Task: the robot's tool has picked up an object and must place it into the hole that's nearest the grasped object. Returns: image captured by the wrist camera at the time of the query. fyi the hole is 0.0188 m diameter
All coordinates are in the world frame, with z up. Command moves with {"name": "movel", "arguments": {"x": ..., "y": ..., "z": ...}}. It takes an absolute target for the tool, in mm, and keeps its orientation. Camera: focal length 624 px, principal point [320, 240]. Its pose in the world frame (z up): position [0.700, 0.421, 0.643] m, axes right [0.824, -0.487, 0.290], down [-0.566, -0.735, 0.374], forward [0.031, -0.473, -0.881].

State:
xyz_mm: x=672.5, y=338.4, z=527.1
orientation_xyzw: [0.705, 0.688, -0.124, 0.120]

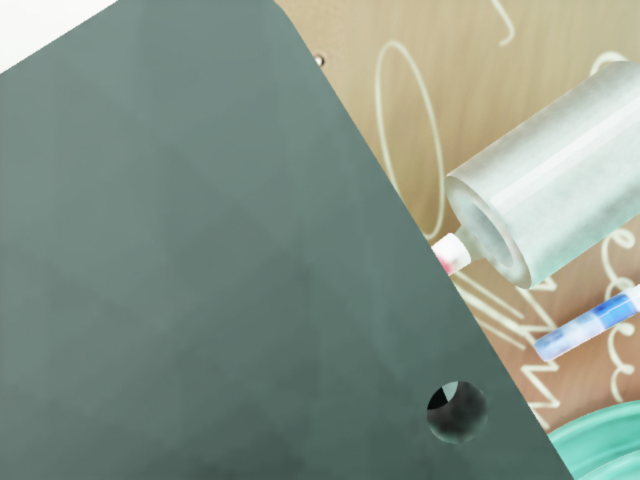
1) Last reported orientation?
[0.705, 0.688, -0.124, 0.120]

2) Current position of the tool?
x=672.5, y=338.4, z=527.1

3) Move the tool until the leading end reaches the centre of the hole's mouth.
{"name": "movel", "arguments": {"x": 678.4, "y": 340.5, "z": 530.9}}
